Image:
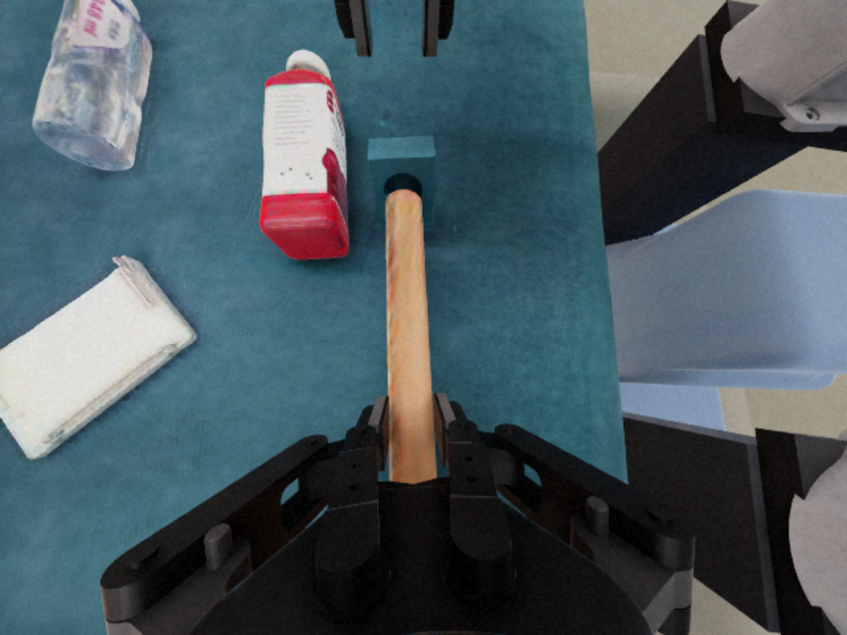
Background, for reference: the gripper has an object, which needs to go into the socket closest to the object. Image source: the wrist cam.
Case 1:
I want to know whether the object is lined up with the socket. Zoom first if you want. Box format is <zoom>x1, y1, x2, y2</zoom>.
<zoom>320, 150, 530, 360</zoom>
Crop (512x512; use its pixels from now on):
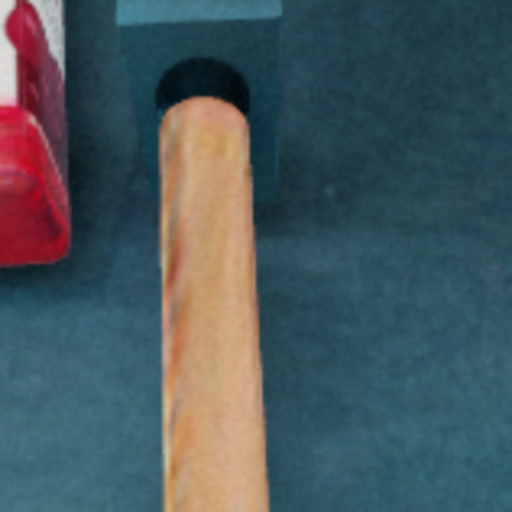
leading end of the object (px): (204, 126)
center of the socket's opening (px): (202, 101)
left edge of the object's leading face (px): (160, 127)
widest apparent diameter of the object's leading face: 87 px
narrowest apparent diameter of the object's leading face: 59 px
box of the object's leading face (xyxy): [160, 94, 247, 154]
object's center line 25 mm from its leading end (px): (206, 198)
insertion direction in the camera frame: [-0.06, -0.89, 0.45]
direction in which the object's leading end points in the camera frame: [-0.05, -0.96, 0.27]
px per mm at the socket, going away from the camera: 2.8
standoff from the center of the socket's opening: 13.4 mm
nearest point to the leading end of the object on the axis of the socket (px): (204, 131)
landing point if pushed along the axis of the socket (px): (203, 97)
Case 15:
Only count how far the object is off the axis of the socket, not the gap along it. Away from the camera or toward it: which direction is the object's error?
Toward the camera.
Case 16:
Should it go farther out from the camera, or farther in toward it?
Farther out from the camera, 1.7 mm.
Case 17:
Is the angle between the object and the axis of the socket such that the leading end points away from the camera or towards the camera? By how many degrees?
towards, 12°
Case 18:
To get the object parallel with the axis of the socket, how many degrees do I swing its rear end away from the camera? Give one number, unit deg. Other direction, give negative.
-12
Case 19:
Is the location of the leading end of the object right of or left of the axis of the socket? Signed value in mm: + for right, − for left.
0.1
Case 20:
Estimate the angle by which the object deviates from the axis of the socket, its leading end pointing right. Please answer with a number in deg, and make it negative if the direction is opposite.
0
